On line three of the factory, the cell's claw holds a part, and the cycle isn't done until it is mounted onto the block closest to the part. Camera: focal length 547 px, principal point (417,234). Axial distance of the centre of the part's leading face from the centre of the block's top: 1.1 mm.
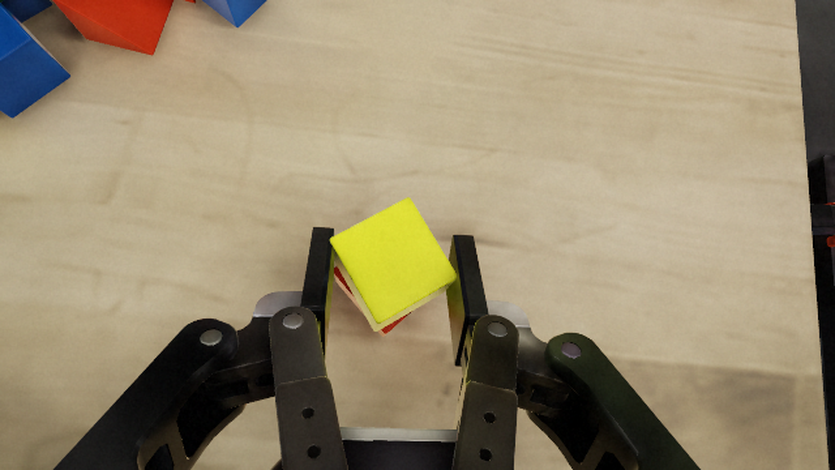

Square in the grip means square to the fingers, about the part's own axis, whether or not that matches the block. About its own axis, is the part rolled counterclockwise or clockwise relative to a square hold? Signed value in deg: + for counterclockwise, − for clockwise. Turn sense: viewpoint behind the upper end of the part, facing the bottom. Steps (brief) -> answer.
Across its bottom, its midline runs from (368,239) to (410,312)
Square in the fingers, that would run from (390,234) to (387,318)
So it's rolled about 32° counterclockwise
So: +32

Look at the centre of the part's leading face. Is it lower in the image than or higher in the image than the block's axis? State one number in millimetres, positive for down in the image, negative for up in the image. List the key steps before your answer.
Bottom at (389,275), block at (389,275)
Gap along the axis ≈ 1.1 mm
Pushed straight on, it lands at (388,275)
Its miss has a component of 0.5 px down in the image
Scale that way ≈ 2.78 px/mm
Offset = 0.5 / 2.78 = 0.2 mm
So: +0.2

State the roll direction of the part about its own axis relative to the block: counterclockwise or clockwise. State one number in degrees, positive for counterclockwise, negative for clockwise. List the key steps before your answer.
Across its bottom, its midline runs from (368,239) to (410,312)
Matched to the block, that would run from (361,243) to (416,307)
So it's rolled about 10° clockwise
So: -10

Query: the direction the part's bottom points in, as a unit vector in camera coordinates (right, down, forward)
[-0.10, 0.26, 0.96]
